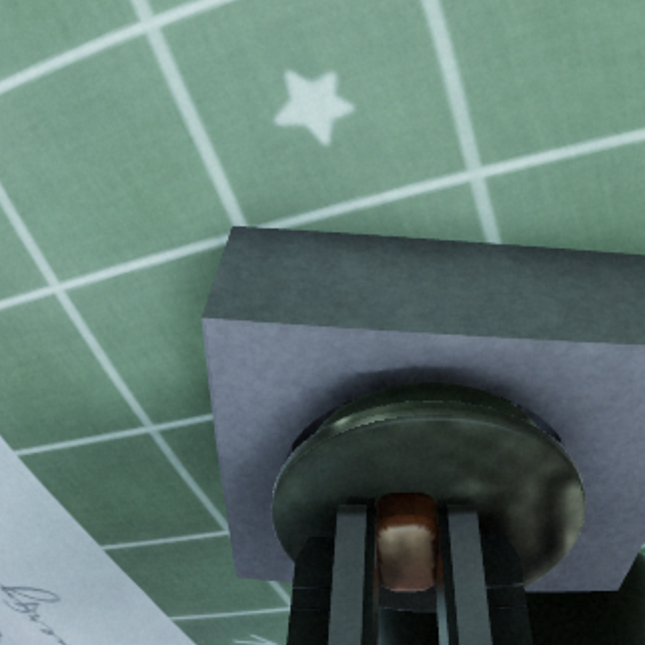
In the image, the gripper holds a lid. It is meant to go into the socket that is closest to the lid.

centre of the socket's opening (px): (427, 489)
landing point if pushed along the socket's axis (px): (427, 467)
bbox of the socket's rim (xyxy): [282, 386, 571, 566]
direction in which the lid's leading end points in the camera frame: [0.00, -0.54, 0.84]
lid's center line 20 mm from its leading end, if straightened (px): (429, 556)

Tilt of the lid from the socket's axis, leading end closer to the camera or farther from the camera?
farther
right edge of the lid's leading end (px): (549, 468)
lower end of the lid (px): (427, 473)

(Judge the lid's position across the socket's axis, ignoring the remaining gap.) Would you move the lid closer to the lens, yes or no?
No

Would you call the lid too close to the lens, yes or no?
Yes
